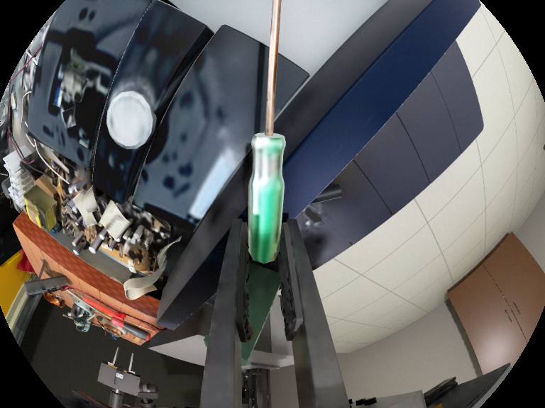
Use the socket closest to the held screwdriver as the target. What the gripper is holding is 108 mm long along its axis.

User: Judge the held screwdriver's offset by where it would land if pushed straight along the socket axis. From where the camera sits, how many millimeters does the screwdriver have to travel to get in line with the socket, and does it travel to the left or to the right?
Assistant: 5.9 mm, to the left
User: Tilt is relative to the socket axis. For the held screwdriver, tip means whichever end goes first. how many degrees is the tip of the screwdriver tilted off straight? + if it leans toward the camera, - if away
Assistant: +3°
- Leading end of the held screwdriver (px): (263, 254)
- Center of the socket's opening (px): (242, 332)
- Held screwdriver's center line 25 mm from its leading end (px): (265, 209)
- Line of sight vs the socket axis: 19°
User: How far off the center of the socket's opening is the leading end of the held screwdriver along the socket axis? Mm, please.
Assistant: Unclear from this far: probably 108 to 129 mm. A closer look would help.
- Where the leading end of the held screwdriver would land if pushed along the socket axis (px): (248, 332)
